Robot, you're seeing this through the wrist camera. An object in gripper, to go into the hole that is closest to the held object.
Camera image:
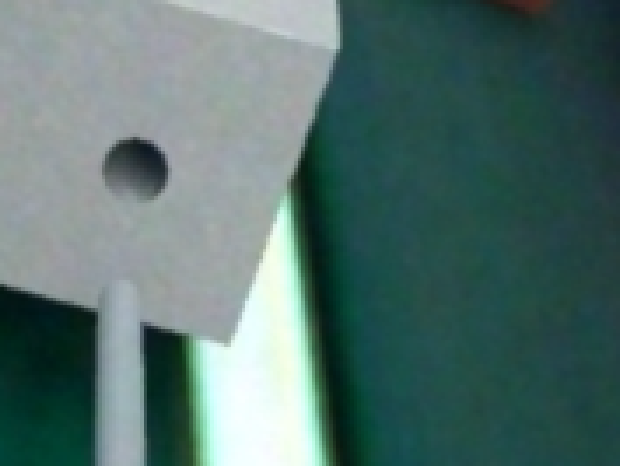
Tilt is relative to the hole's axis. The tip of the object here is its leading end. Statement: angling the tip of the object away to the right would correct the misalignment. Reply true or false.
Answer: true
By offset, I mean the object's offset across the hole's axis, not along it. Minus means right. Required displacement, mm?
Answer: 2 mm
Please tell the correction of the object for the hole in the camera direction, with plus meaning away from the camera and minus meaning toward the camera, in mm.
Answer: -9 mm
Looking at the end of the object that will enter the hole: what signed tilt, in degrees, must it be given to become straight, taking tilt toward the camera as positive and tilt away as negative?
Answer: 2°
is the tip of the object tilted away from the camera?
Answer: yes
